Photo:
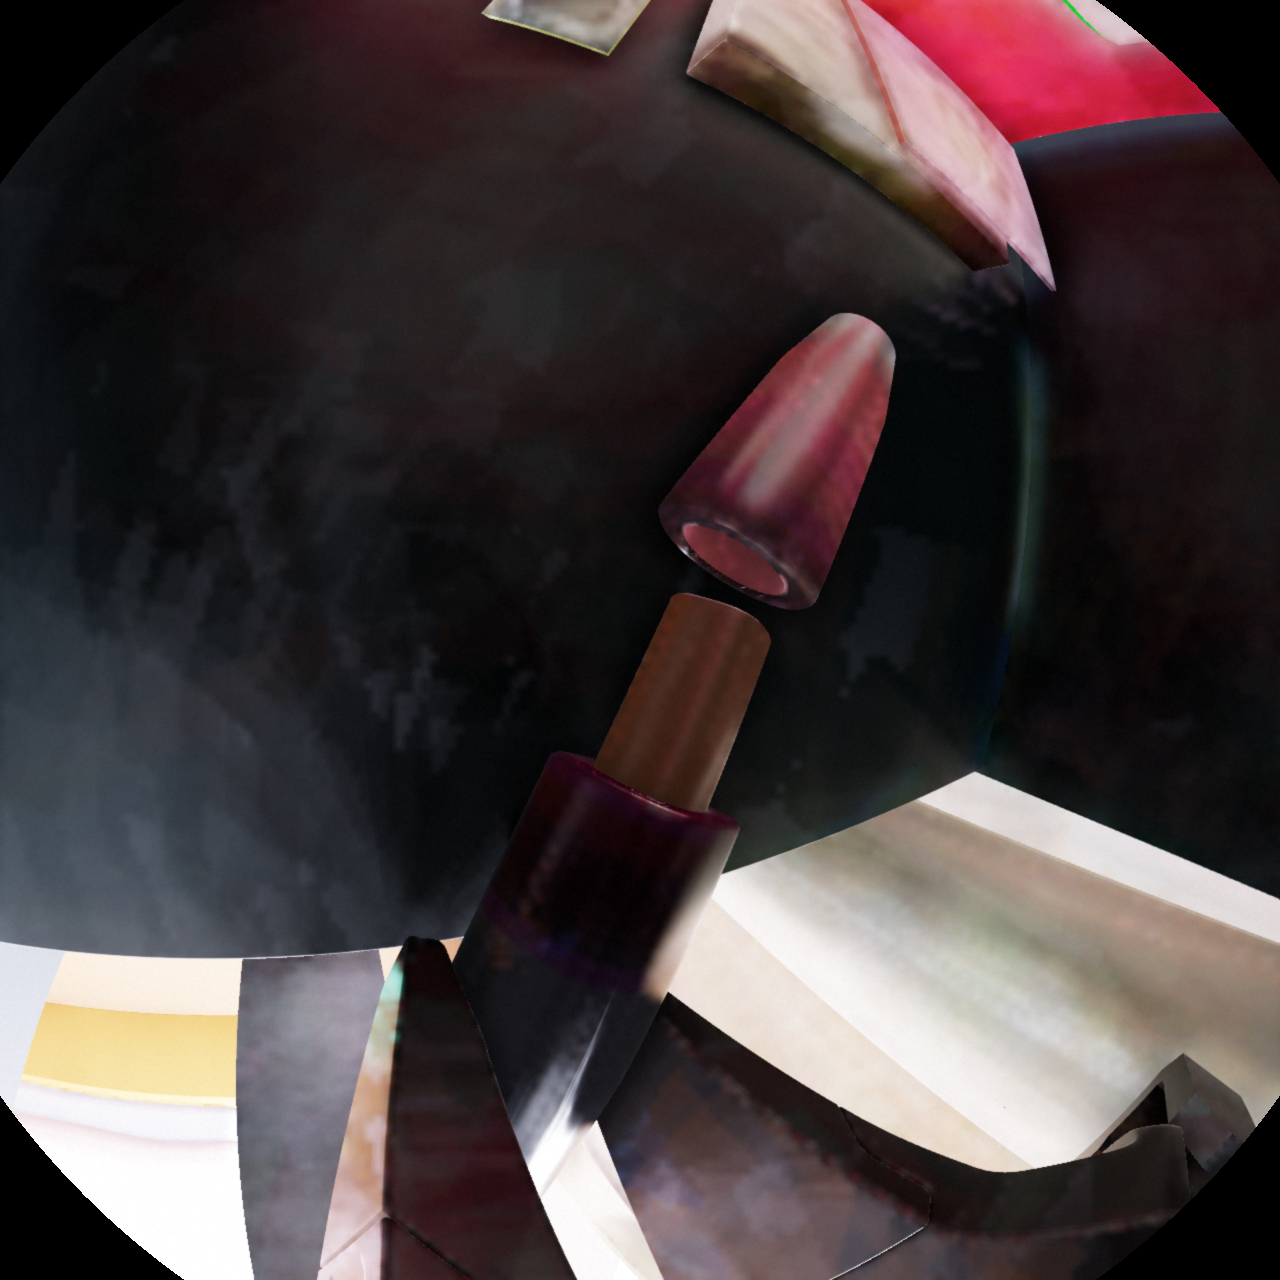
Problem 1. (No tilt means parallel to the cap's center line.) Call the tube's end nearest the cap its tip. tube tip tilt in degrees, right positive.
-9

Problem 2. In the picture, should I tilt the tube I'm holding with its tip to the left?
No

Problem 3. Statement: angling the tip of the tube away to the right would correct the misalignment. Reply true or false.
true

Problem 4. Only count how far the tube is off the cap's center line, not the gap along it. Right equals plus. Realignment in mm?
-2 mm

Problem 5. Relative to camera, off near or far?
Far

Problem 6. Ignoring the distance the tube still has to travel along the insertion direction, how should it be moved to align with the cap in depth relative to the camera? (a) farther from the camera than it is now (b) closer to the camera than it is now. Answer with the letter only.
b

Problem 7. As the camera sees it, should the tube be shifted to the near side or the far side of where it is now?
the near side
